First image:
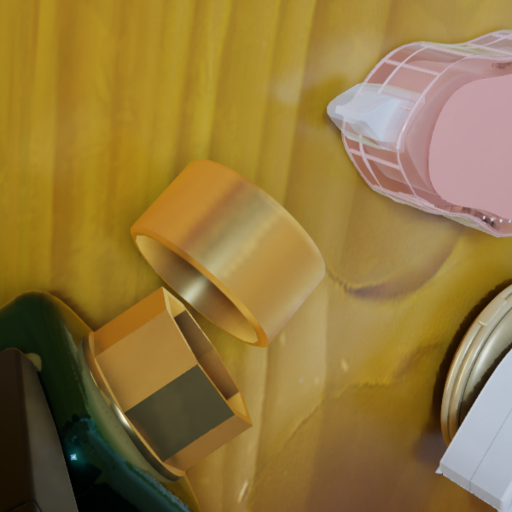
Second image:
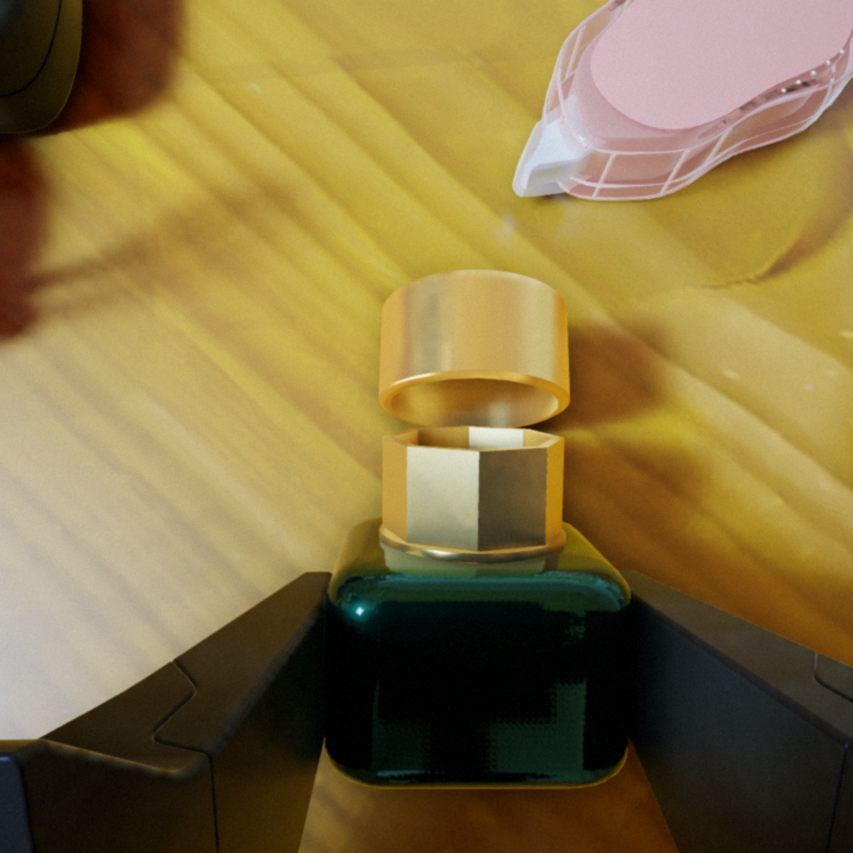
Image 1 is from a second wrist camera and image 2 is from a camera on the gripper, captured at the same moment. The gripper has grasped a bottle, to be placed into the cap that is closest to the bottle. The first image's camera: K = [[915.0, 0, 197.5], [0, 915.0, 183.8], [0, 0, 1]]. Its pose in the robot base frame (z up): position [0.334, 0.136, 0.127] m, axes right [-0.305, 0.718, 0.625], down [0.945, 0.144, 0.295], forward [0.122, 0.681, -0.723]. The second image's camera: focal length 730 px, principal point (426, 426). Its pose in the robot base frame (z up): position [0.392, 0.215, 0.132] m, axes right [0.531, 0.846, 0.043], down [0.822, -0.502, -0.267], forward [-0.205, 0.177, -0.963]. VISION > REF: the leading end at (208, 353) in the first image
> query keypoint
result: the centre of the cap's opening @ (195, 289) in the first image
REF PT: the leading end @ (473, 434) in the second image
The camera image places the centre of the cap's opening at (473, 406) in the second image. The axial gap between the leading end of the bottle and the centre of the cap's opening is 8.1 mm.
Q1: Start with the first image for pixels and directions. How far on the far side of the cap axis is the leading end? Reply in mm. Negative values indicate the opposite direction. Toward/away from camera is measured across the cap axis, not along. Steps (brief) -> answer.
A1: The first image: leading end at (208, 353), cap at (195, 289)
The second image: leading end at (473, 434), cap at (473, 406)
Let g be the gap along the axis, d the offset away from the first image's camera, and s the offset to the right in the first image
s ≈ 8.4 mm
In the first image it looks 6.1 mm out along the axis: 0.98 g + 0.19 d - 0.01 s = 6.1
In the second image it looks 0.0 mm across the axis (right is positive): 0.66 d + 0.75 s = 0.0
Solving: g = 8.2 mm, d = -9.5 mm
Answer: -9.5
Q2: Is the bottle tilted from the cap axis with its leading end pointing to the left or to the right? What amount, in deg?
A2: 15 degrees right
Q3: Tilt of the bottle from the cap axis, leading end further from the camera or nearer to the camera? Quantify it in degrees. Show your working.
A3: If it were straight, the bottle would be seen about 81° from end-on
It's seen about 97° from end-on
Its tail end leans 97 - 81 = 16° further from the camera, so its leading end points nearer to the camera
Answer: 16 degrees nearer
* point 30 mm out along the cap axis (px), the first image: (74, 429)
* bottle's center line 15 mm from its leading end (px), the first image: (130, 407)
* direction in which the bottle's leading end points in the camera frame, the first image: [0.82, -0.57, -0.02]
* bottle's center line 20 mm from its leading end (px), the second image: (470, 573)
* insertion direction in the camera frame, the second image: [0.02, -0.96, 0.28]
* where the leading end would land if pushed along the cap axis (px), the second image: (473, 380)
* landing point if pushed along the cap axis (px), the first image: (241, 314)
